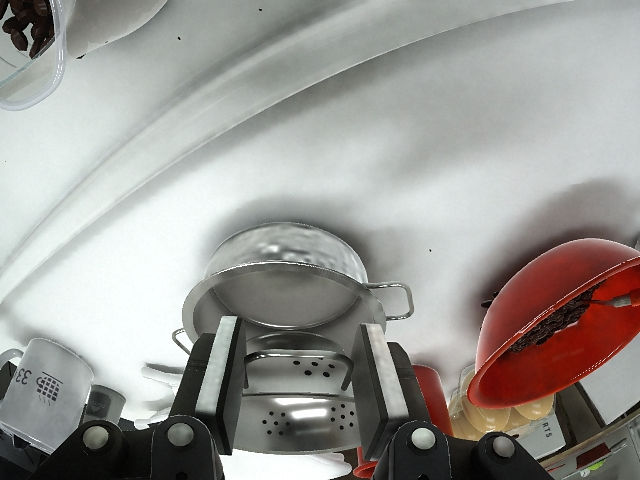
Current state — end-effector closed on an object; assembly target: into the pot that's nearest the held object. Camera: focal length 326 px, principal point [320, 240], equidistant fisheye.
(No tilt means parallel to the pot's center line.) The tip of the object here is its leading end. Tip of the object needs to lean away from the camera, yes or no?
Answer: Yes
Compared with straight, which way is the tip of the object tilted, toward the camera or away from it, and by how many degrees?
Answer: Toward the camera, 2°
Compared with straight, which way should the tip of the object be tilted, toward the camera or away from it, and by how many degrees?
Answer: Away from the camera, 2°
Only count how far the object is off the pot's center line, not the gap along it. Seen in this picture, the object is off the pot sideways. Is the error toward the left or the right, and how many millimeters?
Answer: Toward the right, 4 mm
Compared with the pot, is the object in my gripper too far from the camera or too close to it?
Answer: It's too far from the camera.
